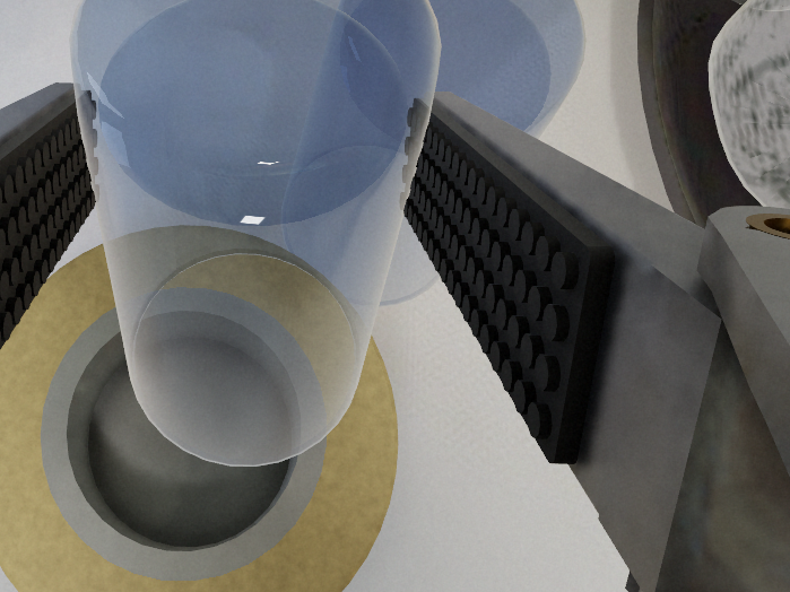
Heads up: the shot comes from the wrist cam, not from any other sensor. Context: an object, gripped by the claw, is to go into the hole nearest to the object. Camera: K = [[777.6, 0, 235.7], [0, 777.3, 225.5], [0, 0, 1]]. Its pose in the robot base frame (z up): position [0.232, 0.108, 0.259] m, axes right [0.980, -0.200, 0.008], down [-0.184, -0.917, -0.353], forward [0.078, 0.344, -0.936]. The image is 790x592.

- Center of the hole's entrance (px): [184, 424]
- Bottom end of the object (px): [244, 351]
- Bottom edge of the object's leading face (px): [245, 468]
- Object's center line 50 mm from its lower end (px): [247, 263]
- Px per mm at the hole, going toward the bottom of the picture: 3.7
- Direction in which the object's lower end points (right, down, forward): [0.00, 0.52, 0.85]
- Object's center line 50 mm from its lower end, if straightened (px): [248, 304]
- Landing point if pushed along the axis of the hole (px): [243, 357]
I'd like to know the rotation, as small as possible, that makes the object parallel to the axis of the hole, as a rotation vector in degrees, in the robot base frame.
[11, -2, 0]
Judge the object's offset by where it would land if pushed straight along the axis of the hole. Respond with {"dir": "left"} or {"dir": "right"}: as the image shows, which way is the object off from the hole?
{"dir": "right"}
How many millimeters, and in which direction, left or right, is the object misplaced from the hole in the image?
16 mm, right
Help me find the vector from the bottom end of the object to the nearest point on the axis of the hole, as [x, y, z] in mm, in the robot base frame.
[-19.8, -14.9, 0.0]
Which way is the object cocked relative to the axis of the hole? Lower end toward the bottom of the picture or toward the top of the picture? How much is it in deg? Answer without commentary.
Down, 11°
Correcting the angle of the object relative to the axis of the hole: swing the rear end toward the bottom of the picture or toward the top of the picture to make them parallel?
Down
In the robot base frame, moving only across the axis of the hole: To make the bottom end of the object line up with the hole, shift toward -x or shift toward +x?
-x
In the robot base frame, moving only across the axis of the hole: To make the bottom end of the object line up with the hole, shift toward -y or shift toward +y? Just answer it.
-y
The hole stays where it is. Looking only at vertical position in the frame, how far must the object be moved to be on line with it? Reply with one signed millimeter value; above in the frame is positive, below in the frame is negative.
-19 mm
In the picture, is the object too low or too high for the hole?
It's too high in the picture.
